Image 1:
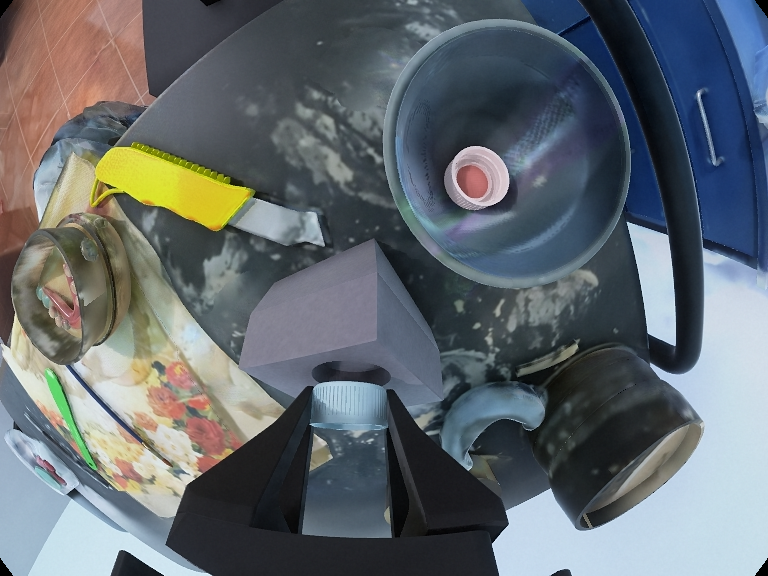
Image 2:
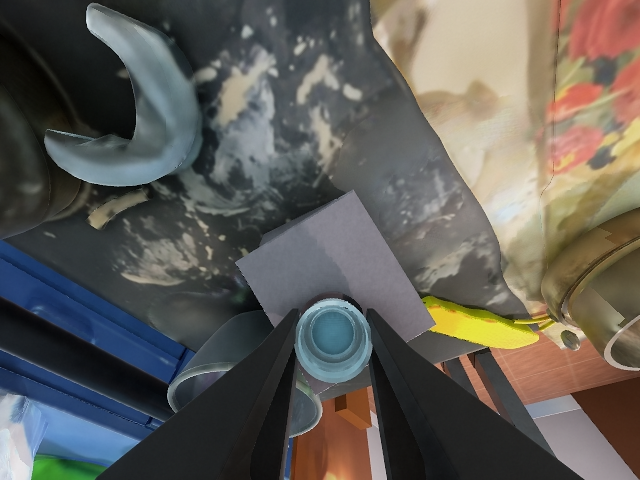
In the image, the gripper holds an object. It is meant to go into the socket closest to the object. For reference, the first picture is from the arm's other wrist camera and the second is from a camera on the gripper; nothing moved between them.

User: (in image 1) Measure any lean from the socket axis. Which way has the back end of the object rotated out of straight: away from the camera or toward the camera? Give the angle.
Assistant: Away from the camera, 8°
